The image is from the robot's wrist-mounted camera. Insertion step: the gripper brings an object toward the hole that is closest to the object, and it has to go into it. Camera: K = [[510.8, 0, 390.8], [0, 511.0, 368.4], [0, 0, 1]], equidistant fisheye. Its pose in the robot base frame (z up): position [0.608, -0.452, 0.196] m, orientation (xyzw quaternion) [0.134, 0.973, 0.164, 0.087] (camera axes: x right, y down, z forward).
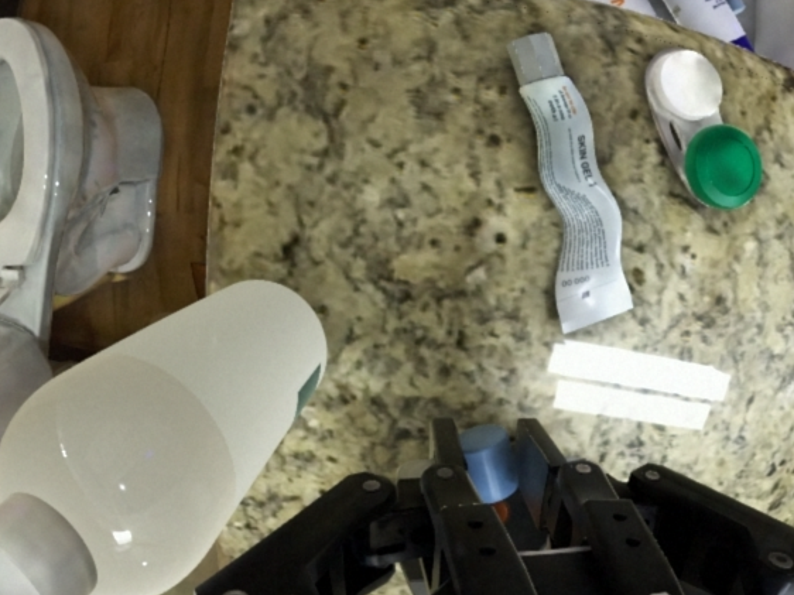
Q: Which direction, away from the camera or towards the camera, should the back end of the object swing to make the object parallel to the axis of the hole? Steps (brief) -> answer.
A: If it were straight, the object would be seen about 57° from end-on
It's seen about 60° from end-on
Its back end leans 60 - 57 = 3° away from the camera, so its leading end points towards the camera
Answer: towards
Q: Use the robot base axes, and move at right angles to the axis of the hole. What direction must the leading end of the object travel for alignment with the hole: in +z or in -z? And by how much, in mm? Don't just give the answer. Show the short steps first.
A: Move right ≈ -7.2 mm, along [-0.99, 0.00, -0.11]
Move away from the camera ≈ -2.6 mm, along [0.11, 0.00, -0.99]
z: -7.2 × -0.11 + -2.6 × -0.99 = 3.4 mm
Answer: 3.4 mm +z
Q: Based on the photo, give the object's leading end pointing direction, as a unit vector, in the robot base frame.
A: [-0.01, 1.00, 0.05]
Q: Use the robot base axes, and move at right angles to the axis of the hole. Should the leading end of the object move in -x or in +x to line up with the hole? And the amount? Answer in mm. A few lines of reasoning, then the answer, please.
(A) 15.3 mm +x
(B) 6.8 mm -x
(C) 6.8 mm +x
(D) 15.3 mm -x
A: Move right ≈ -7.2 mm, along [-0.99, 0.00, -0.11]
Move away from the camera ≈ -2.6 mm, along [0.11, 0.00, -0.99]
x: -7.2 × -0.99 + -2.6 × 0.11 = 6.8 mm
Answer: C
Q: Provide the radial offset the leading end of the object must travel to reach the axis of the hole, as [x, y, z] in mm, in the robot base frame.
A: [6.8, 0.0, 3.4]
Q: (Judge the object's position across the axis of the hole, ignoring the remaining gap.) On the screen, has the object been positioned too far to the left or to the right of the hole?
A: It has been positioned too far to the right.
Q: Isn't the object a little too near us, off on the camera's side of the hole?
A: No
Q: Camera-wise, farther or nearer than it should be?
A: Farther
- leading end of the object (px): (490, 487)
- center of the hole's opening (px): (477, 517)
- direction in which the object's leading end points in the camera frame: [0.29, 0.92, 0.24]
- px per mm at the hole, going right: 2.9
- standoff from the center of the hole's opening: 9.0 mm
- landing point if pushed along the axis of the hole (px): (495, 507)
